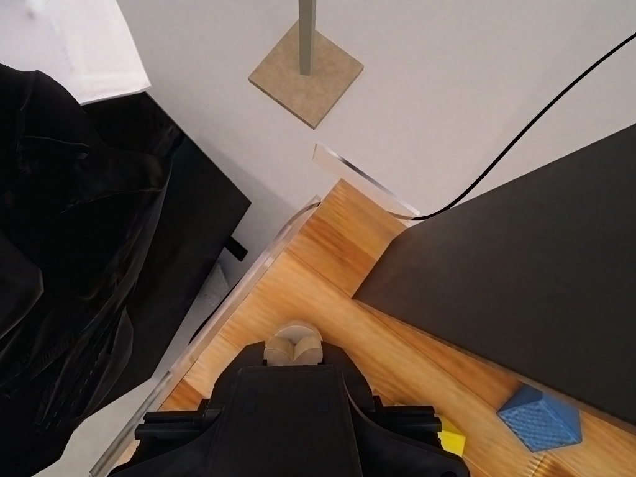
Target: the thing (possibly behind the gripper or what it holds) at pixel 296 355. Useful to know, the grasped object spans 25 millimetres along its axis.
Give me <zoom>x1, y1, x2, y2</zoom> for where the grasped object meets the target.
<zoom>230, 290, 350, 410</zoom>
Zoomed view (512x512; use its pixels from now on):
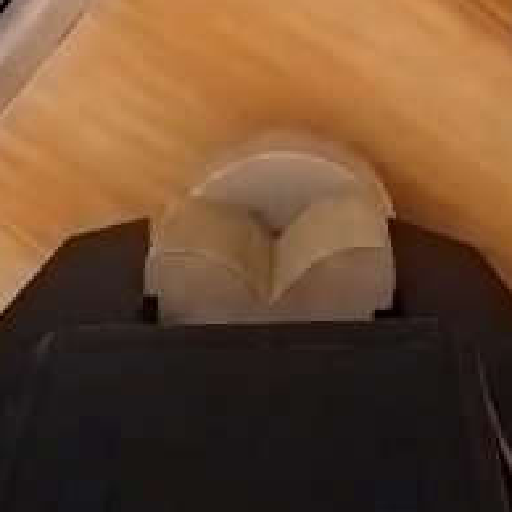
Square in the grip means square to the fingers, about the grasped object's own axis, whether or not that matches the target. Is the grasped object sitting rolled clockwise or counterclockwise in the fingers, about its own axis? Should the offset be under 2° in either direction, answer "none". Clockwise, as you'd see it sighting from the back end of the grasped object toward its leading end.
none
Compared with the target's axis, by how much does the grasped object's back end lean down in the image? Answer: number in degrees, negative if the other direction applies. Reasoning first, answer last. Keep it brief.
Leading end at (276, 303)
10 mm back along its center line: (275, 330)
If it were straight, that would be at (274, 324)
The difference has a component of 6.3 px down in the image
At about 9.85 px/mm, that's 6.3 / 9.85 = 0.6 mm
Its back end leans asin(0.6 / 10) = 3° that way, so its leading end points up in the image
=> +3
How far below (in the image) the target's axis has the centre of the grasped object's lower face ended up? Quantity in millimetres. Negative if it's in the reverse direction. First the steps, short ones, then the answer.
Leading end at (276, 303), target at (282, 280)
Gap along the axis ≈ 3.7 mm
Pushed straight on, it lands at (277, 296)
Its miss has a component of 16.4 px down in the image
Scale that way ≈ 9.06 px/mm
Offset = 16.4 / 9.06 = 1.8 mm
=> +1.8
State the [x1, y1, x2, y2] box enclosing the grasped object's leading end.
[167, 189, 386, 419]
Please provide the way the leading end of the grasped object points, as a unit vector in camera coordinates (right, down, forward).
[-0.04, 0.06, 1.00]
